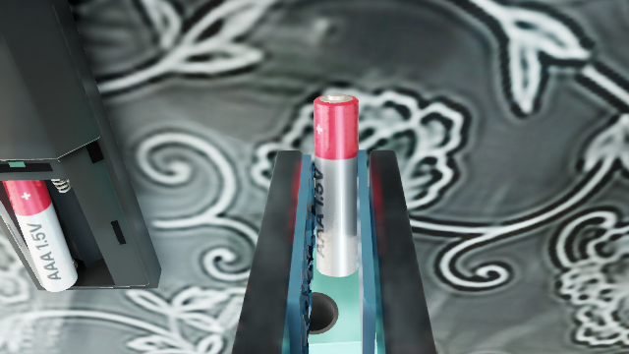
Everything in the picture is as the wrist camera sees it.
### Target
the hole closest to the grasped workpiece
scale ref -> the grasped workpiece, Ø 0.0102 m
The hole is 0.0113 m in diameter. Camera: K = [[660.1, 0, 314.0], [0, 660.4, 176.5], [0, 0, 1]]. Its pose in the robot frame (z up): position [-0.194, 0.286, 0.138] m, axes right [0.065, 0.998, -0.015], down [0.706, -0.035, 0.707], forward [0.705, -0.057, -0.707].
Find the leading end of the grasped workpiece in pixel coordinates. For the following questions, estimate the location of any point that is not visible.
(337, 269)
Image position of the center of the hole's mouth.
(313, 312)
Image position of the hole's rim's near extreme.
(314, 331)
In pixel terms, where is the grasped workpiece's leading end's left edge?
(316, 269)
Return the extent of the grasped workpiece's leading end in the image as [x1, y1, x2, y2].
[316, 259, 358, 279]
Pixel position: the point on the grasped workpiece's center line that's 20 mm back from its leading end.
(336, 194)
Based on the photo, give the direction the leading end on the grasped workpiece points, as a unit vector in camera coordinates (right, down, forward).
[0.02, 0.94, 0.34]
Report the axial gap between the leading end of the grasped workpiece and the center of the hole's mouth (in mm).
20.1
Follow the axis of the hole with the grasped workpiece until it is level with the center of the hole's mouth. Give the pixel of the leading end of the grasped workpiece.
(338, 314)
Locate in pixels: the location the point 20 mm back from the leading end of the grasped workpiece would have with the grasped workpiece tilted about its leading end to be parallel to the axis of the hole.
(336, 215)
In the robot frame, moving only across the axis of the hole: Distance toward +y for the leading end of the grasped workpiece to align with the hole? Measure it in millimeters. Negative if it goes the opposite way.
-6.6
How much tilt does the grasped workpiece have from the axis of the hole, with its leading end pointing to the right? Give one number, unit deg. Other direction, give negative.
-1.4
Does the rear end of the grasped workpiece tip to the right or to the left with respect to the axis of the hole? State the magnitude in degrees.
1.4° right
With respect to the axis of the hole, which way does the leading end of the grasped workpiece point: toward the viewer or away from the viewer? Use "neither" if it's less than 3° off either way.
toward
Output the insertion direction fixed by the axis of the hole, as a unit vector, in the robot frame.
[1.00, -0.03, 0.00]
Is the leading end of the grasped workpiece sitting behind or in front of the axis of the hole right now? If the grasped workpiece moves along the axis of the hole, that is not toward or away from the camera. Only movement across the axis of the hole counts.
in front
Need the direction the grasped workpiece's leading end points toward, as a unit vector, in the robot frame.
[0.90, -0.03, 0.43]
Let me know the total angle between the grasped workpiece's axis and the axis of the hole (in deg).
25.3
